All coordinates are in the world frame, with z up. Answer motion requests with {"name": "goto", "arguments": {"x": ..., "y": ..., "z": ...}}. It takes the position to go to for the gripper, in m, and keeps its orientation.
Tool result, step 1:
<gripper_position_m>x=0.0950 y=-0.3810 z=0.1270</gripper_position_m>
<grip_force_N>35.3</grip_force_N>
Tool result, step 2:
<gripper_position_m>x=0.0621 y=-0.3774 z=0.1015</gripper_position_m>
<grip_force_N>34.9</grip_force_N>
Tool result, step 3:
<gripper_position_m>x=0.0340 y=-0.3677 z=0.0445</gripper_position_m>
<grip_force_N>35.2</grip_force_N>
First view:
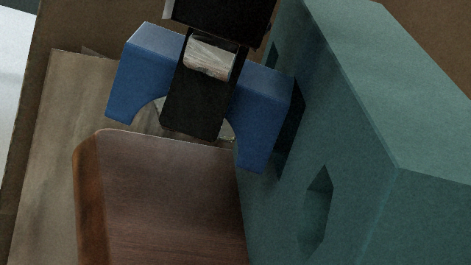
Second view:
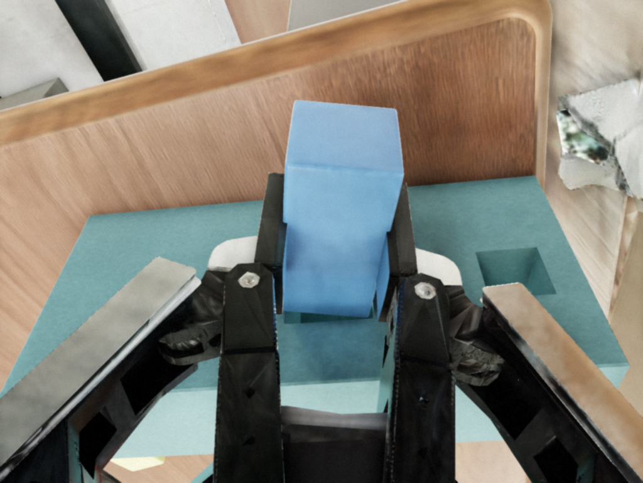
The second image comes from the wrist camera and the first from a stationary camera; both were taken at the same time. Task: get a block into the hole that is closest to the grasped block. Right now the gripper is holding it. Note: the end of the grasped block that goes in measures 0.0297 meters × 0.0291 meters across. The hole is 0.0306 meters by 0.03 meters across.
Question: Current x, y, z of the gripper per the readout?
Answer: x=0.0340 y=-0.3677 z=0.0445
